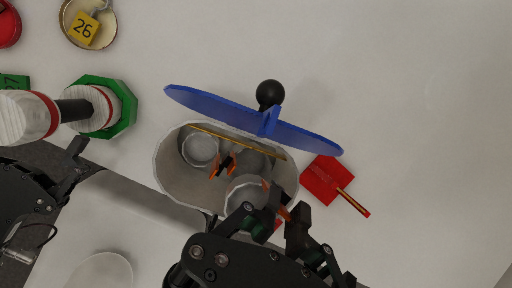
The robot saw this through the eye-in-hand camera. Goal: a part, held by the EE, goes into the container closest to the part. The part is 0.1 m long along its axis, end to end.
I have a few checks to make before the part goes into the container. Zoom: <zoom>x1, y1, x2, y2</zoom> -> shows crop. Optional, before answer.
<zoom>160, 98, 350, 288</zoom>
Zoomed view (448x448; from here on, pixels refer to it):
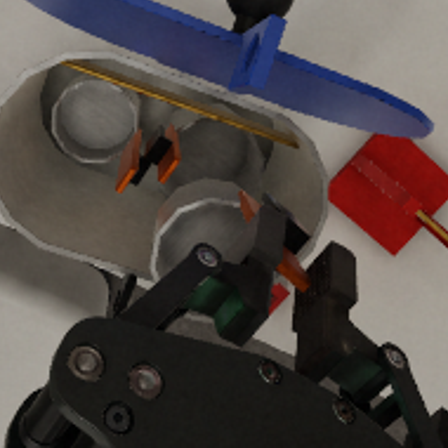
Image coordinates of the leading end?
[209, 233]
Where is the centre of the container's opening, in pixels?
[210, 170]
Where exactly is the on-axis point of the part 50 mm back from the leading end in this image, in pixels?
[217, 274]
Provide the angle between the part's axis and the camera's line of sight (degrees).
16°
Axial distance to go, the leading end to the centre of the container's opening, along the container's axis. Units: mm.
Unclear at this size: about 59 to 93 mm. A closer look would settle it.
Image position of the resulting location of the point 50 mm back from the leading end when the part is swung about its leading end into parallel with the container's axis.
[222, 291]
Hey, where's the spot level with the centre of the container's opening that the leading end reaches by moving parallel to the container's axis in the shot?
[197, 177]
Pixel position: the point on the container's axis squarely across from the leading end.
[227, 224]
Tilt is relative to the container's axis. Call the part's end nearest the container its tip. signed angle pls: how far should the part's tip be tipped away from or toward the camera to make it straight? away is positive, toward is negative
-7°
